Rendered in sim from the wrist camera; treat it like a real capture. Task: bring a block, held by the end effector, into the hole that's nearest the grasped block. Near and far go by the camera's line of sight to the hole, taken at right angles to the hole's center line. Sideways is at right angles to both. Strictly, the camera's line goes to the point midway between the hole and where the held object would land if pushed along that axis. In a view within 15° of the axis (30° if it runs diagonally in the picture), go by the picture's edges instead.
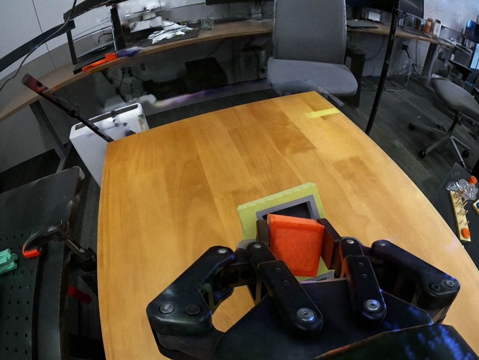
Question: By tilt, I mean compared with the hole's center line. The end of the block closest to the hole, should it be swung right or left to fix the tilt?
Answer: It should be swung right.

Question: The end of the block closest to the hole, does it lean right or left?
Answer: It leans left.

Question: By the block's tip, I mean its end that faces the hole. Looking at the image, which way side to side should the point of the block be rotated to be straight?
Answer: Right

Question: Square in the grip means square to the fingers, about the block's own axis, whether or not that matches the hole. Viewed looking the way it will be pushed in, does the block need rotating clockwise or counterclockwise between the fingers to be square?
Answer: counterclockwise

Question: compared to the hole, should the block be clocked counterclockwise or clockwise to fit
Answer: counterclockwise

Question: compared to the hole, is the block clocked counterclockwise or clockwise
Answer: clockwise

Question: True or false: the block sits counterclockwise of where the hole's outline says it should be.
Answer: False.

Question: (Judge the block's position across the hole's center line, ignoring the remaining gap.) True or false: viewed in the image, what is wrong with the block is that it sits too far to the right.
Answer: False

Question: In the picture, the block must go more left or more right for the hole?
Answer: More right

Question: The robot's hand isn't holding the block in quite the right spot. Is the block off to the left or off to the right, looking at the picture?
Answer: It's off to the left.
